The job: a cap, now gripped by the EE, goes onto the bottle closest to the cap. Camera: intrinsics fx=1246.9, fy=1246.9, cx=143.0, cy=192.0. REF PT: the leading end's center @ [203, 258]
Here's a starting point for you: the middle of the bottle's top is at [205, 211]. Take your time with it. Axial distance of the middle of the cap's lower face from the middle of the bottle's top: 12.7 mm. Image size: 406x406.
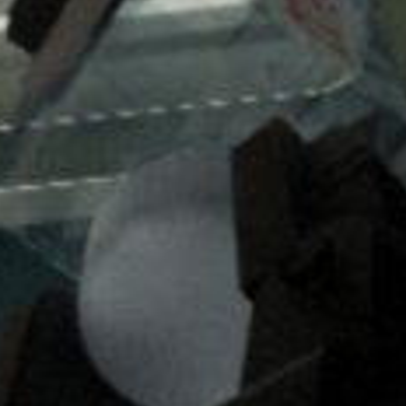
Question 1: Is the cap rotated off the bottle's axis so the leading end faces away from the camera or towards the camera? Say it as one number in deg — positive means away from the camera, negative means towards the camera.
+4
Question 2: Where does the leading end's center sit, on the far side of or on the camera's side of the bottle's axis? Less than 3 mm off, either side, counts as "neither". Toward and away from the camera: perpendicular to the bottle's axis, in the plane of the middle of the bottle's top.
neither
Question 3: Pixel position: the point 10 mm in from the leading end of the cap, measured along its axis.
[202, 296]
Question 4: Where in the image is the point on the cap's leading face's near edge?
[203, 148]
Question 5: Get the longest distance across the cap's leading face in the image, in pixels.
236
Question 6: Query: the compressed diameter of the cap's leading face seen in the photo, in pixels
210
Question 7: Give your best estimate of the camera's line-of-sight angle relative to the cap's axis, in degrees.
26
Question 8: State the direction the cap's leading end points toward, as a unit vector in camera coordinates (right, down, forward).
[0.05, -0.39, 0.92]
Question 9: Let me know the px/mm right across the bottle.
7.5
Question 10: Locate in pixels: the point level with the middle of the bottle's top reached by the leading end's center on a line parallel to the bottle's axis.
[203, 210]
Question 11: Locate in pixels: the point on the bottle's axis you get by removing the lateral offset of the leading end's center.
[205, 259]
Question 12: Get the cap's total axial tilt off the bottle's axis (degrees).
4
